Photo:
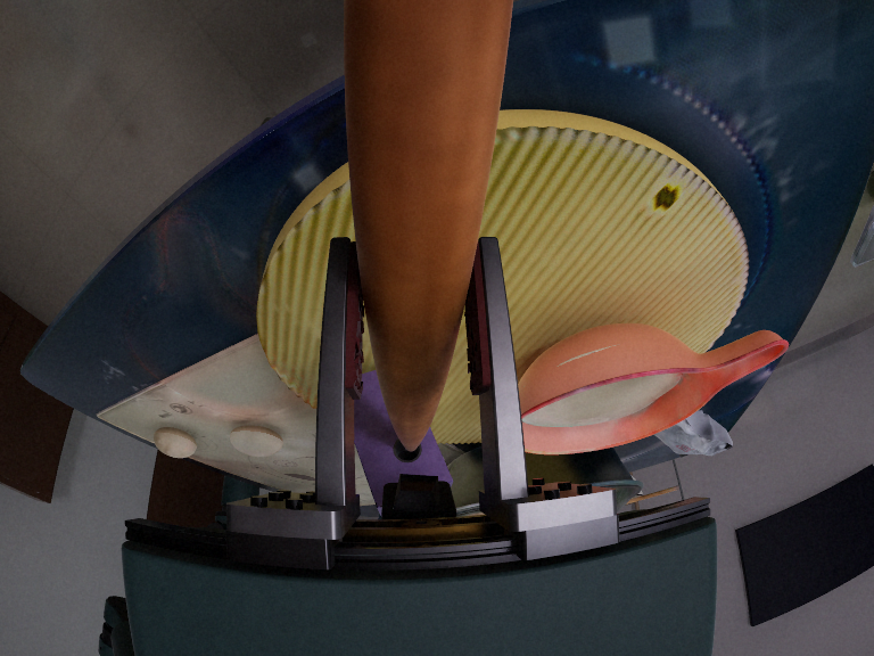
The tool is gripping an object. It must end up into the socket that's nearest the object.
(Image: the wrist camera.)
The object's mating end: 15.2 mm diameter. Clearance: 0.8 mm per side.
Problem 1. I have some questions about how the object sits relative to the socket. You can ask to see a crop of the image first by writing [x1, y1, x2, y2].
[360, 380, 480, 500]
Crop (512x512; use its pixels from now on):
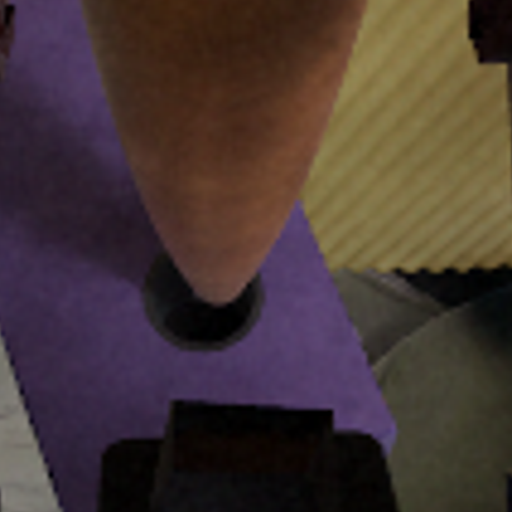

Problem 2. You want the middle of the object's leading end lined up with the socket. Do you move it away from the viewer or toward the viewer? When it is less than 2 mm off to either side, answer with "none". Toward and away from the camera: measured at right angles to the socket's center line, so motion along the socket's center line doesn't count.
none

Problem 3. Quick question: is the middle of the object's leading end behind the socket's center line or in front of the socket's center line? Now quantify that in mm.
1.0 mm in front

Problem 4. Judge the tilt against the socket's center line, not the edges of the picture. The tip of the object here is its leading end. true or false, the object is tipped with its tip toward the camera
false

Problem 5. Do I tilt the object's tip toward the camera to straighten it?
Yes.

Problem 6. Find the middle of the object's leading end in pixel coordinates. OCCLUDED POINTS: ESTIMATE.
[217, 281]

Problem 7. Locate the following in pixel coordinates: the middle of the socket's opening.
[203, 294]

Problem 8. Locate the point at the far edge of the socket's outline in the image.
[202, 245]

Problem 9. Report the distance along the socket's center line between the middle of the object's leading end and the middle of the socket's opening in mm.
Can't tell exactly at this size: about 0 to 20 mm. A closer look would help.

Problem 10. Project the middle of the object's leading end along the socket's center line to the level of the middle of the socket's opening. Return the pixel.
[217, 299]

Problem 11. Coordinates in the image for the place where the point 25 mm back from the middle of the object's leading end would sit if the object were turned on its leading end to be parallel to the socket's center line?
[217, 226]

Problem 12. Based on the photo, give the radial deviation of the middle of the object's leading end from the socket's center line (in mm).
2.5
